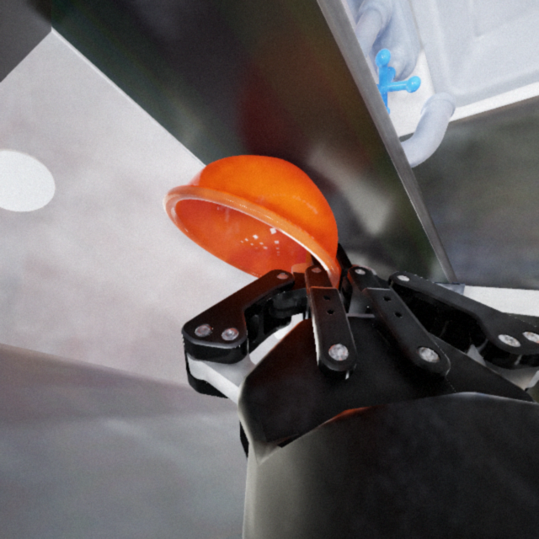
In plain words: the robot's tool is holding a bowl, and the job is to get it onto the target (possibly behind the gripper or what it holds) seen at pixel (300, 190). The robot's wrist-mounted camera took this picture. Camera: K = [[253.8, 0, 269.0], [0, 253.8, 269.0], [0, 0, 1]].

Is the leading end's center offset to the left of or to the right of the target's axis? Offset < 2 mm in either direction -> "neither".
Left
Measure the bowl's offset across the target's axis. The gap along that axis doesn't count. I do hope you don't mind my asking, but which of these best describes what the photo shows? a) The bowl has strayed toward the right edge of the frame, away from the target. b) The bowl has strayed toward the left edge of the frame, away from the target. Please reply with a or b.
b
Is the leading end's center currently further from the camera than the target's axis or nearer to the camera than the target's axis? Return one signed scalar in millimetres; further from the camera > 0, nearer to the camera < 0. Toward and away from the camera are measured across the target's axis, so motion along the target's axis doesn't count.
-1
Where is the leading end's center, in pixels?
[282, 184]
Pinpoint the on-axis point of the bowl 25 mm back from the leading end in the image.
[266, 216]
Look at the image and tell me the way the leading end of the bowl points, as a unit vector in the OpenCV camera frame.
[0.40, -0.88, 0.26]
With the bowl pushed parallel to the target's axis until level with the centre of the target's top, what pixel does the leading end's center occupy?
[283, 181]
